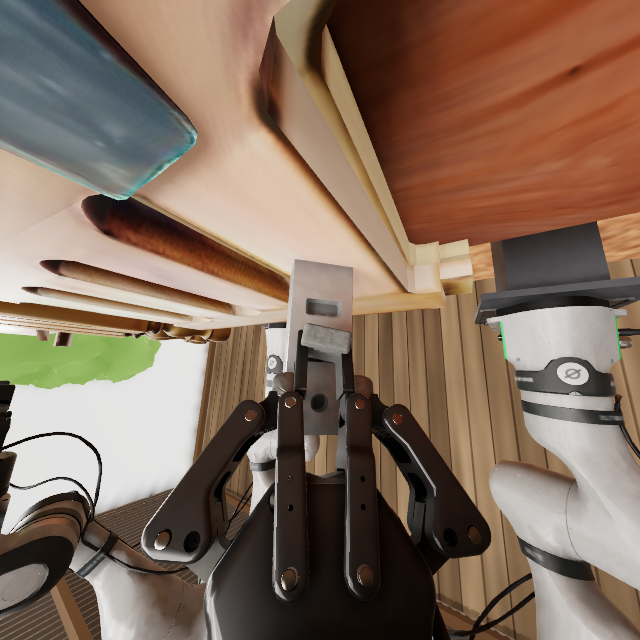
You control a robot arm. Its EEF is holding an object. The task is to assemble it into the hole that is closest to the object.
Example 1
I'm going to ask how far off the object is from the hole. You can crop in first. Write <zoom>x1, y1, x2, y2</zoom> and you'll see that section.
<zoom>280, 300, 380, 400</zoom>
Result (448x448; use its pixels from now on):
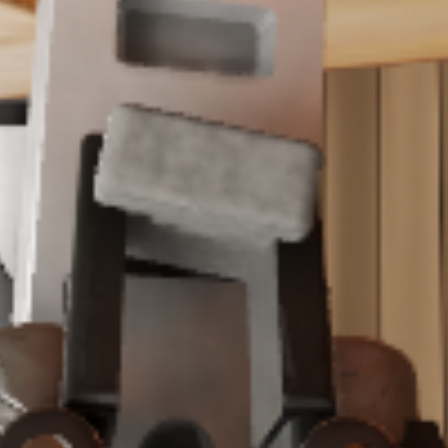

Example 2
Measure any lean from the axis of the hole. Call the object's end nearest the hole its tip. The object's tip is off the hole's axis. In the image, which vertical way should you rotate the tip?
Up

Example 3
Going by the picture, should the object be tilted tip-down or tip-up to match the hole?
tip-up

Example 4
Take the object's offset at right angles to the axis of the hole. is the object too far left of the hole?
yes

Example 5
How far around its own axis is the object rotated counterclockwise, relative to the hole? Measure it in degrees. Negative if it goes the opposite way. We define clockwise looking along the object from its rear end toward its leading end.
-10

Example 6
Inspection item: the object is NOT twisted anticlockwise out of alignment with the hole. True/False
True

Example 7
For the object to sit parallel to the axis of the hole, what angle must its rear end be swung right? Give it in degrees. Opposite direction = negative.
7
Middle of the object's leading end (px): (181,232)
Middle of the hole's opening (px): (187,238)
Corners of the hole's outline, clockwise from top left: (105,193), (270,205), (268,283), (100,273)
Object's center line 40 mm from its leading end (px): (211,167)
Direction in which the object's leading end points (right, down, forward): [-0.09, 0.34, 0.94]
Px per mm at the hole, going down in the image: 5.9
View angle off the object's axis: 13 degrees
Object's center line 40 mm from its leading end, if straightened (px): (253,215)
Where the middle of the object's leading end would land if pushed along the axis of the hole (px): (172,234)
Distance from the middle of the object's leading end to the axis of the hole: 2.7 mm
